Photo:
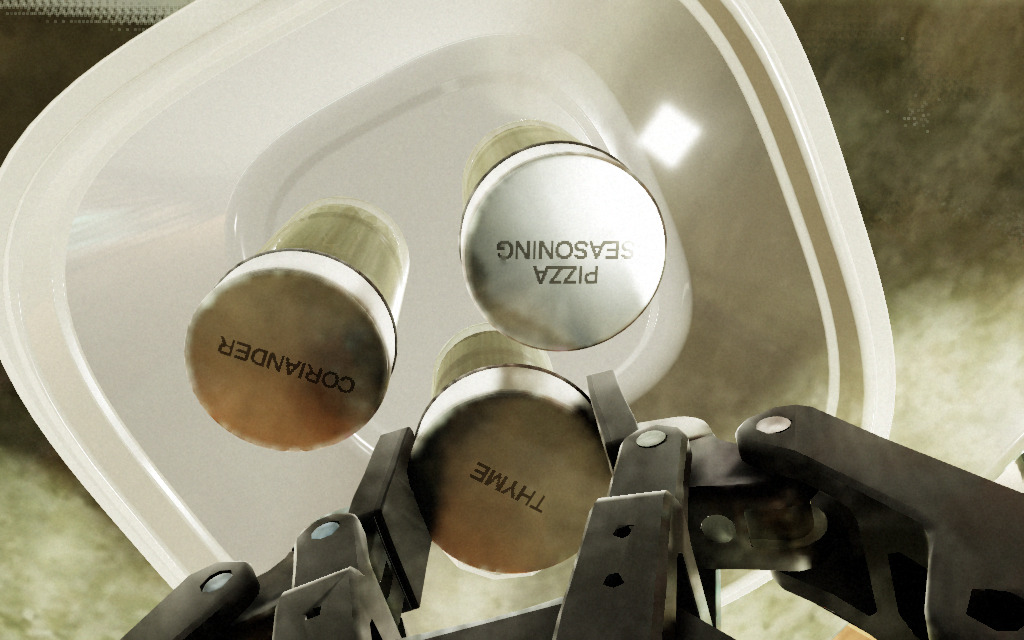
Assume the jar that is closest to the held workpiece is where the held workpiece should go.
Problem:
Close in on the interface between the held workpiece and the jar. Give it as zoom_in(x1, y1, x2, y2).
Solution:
zoom_in(220, 110, 750, 640)
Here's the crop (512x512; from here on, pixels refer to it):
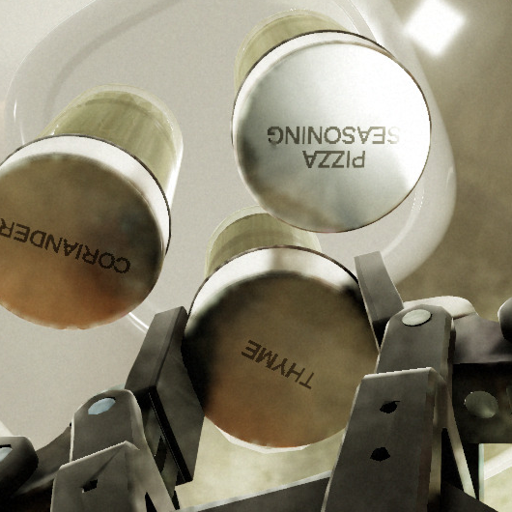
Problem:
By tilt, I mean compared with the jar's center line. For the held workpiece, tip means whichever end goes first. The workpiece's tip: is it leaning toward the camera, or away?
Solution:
away
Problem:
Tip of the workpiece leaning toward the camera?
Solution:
No
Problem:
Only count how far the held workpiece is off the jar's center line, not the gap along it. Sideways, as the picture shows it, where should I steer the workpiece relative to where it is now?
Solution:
Further left
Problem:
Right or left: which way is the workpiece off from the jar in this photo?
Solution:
It's off to the right.
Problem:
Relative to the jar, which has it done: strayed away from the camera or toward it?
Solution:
toward
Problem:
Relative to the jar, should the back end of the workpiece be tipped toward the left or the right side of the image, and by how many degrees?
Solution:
Toward the right side, 5.0 degrees
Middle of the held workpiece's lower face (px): (281, 333)
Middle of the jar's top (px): (277, 393)
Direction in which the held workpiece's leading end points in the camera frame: [0.02, -0.29, 0.96]
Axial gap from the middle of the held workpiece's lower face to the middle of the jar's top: 5 mm
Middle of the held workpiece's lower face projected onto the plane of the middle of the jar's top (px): (280, 321)
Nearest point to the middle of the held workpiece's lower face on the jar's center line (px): (279, 406)
